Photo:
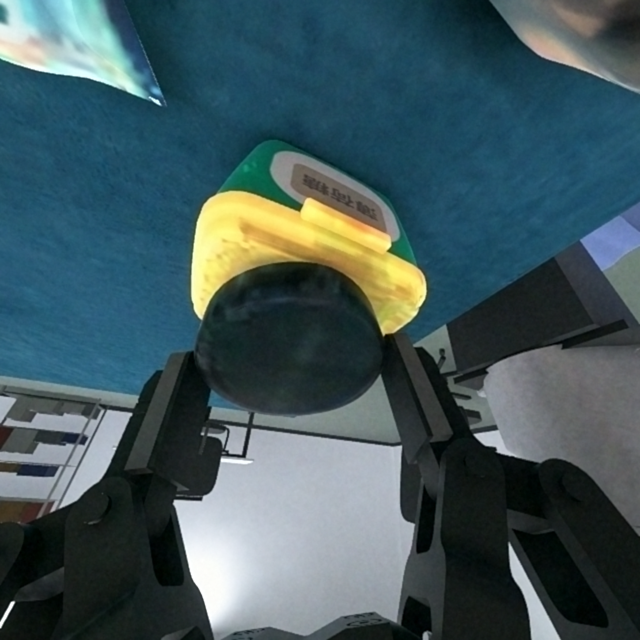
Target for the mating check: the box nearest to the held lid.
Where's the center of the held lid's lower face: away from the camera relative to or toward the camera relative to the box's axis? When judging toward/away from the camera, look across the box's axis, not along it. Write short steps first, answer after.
Leading end at [295, 339], box at [301, 315]
Gap along the axis ≈ 13.2 mm
Pushed straight on, it lands at [298, 311]
Its miss has a component of 4.1 px toward the camera
Scale that way ≈ 1.33 px/mm
Offset = 4.1 / 1.33 = 3.1 mm
=> toward

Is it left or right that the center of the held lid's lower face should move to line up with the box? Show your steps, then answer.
Leading end at [295, 339], box at [301, 315]
Gap along the axis ≈ 13.2 mm
Pushed straight on, it lands at [298, 311]
Its miss has a component of 2.7 px left
Scale that way ≈ 2.41 px/mm
Offset = 2.7 / 2.41 = 1.1 mm
=> right

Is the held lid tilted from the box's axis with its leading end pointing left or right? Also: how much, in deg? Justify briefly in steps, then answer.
Leading end at [295, 339]
10 mm back along its center line: [295, 360]
If it were straight, that would be at [292, 363]
The difference has a component of 3.4 px right
At about 2.8 px/mm, that's 3.4 / 2.8 = 1.2 mm
Its tail end leans asin(1.2 / 10) = 7° that way, so its leading end points left
=> left, 7 degrees

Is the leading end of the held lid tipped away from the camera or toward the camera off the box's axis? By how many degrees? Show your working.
Leading end at [295, 339]
10 mm back along its center line: [295, 360]
If it were straight, that would be at [292, 363]
The difference has a component of 2.9 px toward the camera
At about 1.1 px/mm, that's 2.9 / 1.1 = 2.6 mm
Its tail end leans asin(2.6 / 10) = 15° that way, so its leading end points away from the camera
=> away, 15 degrees
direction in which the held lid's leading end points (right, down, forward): [-0.10, -0.68, 0.73]
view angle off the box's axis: 57 degrees
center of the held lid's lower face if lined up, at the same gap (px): [297, 343]
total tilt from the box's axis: 17 degrees
